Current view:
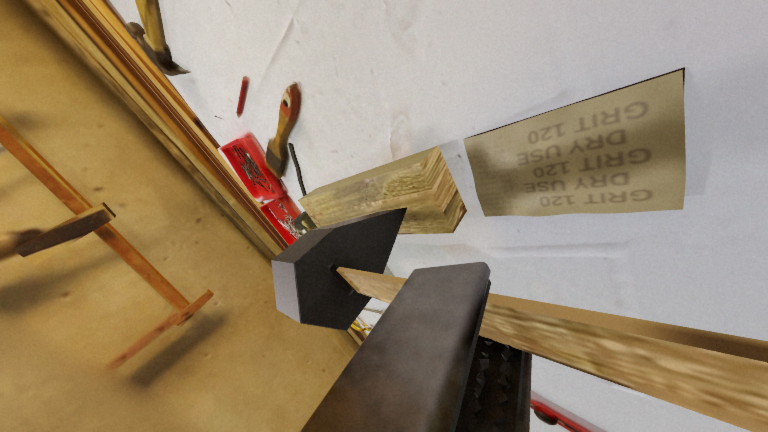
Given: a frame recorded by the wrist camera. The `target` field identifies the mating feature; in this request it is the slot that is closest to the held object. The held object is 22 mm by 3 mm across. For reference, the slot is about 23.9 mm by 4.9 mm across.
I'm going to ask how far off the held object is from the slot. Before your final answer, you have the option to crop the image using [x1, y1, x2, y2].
[270, 190, 440, 360]
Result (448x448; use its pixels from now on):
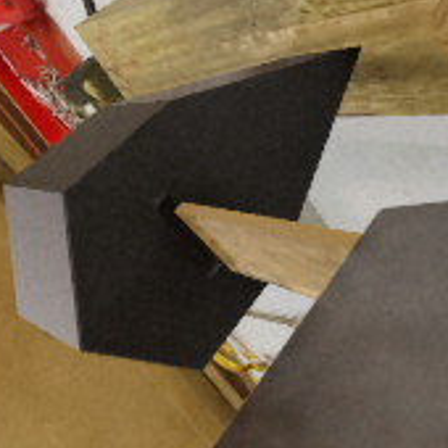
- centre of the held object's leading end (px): x=207, y=236
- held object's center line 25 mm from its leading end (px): x=256, y=250
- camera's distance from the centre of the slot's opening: 16.0 cm
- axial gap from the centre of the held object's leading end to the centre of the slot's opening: 6.1 mm
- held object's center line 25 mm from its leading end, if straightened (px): x=273, y=249
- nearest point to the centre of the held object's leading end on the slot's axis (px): x=201, y=238
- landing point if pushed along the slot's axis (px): x=193, y=234

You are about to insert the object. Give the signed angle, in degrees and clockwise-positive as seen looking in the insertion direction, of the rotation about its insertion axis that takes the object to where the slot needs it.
+6°

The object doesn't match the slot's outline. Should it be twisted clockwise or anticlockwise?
clockwise

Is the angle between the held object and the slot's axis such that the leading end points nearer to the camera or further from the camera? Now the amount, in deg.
10° further

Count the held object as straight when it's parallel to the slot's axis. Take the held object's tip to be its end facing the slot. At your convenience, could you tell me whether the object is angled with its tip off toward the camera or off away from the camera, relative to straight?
Away
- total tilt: 10°
